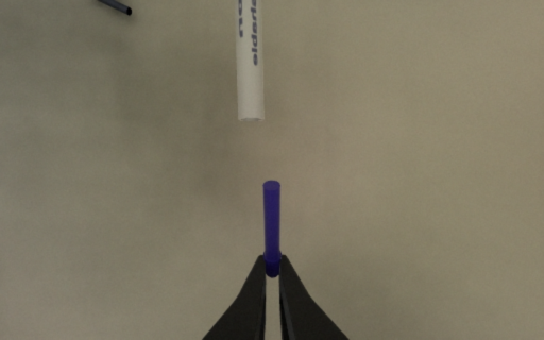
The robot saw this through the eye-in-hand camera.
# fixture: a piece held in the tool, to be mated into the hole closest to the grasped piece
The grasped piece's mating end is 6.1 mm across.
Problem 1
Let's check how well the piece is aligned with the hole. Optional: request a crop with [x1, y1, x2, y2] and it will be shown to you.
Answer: [140, 60, 380, 300]
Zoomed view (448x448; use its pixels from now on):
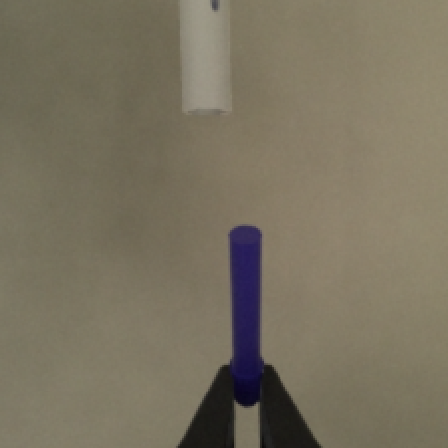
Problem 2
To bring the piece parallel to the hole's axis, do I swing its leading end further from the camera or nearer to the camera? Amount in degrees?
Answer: Further, 28°
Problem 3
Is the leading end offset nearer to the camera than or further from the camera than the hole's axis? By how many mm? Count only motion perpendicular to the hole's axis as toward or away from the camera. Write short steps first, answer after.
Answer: Leading end at x=245, y=234, hole at x=207, y=112
Gap along the axis ≈ 21.6 mm
Pushed straight in, it lands at x=242, y=114
Its miss has a component of 2.2 px further from the camera
Scale that way ≈ 0.86 px/mm
Offset = 2.2 / 0.86 = 2.6 mm
Final answer: Further, 2.6 mm
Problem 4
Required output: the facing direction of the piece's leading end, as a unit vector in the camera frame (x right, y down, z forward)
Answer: [-0.01, -0.85, -0.53]
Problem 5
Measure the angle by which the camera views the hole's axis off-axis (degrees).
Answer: 81°
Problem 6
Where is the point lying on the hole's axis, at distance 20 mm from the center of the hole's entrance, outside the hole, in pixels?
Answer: x=210, y=228
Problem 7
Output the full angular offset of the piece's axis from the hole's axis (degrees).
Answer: 28°
